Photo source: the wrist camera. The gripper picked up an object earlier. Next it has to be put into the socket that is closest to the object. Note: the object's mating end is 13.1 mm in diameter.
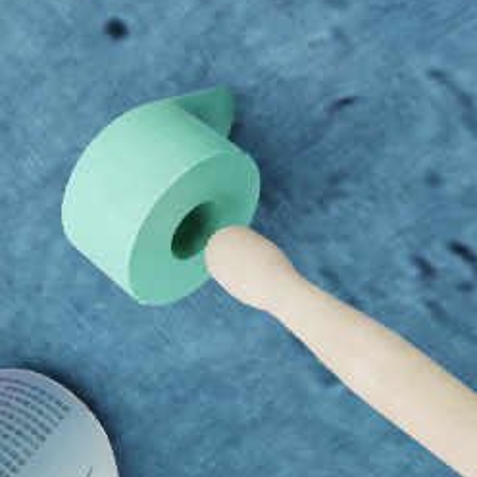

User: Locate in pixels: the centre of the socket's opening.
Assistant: (196, 230)
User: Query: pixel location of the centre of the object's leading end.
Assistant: (213, 239)
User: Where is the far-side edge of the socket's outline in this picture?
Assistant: (210, 241)
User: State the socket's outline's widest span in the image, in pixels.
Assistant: 70 px
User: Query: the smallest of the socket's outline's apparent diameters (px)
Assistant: 35 px
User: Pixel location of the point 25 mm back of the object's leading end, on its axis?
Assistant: (302, 307)
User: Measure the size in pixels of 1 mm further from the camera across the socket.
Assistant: 2.5
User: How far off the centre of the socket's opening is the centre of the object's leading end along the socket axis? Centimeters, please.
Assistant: 0.37 cm
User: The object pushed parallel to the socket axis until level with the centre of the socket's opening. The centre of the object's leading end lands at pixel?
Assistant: (201, 230)
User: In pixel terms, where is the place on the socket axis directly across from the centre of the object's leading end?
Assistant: (208, 239)
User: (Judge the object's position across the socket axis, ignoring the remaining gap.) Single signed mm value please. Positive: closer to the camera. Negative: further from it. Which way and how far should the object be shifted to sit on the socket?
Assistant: 1.5
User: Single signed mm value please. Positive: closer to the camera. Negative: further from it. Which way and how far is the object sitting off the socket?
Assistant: -1.5
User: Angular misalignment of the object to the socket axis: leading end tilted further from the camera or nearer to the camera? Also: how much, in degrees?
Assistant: nearer, 8°
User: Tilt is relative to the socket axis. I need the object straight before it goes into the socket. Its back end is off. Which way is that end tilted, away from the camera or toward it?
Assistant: Away from the camera.
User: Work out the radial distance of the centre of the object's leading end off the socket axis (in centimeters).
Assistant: 0.17 cm
